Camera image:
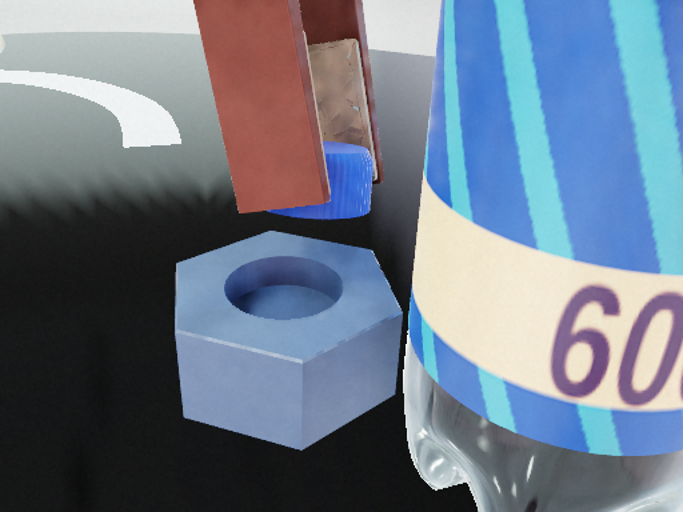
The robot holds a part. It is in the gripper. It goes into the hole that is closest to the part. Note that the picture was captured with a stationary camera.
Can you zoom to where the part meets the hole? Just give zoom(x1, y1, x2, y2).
zoom(160, 90, 440, 370)
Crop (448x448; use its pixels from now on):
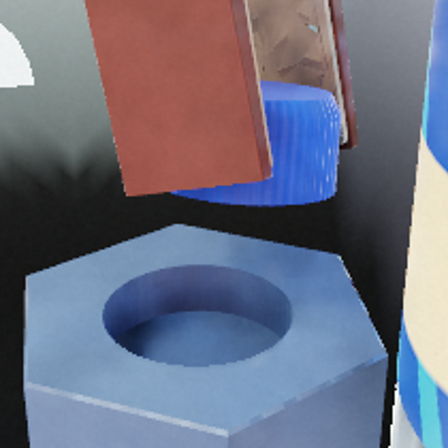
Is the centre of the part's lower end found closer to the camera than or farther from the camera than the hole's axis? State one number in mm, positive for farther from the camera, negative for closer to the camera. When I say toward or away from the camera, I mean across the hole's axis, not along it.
13.4
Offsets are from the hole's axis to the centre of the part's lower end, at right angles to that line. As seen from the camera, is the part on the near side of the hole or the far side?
far
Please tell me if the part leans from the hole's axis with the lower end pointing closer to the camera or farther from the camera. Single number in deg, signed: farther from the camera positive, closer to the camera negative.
-14
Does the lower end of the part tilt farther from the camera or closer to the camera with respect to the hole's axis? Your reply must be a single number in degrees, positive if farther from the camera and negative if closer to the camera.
-14
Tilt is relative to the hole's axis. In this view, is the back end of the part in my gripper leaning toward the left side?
No
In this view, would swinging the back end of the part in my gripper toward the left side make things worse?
No
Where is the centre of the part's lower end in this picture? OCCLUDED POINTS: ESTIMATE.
(244, 184)
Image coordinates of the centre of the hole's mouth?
(198, 311)
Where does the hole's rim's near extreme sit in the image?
(196, 366)
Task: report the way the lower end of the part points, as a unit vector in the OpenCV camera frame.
[-0.07, 0.96, 0.27]
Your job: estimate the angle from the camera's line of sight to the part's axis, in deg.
78 degrees
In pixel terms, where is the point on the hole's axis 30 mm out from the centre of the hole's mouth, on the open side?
(197, 142)
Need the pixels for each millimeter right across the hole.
6.1
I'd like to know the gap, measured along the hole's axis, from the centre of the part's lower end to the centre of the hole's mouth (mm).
16.7 mm
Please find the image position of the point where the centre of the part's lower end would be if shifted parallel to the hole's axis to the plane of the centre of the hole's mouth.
(243, 271)
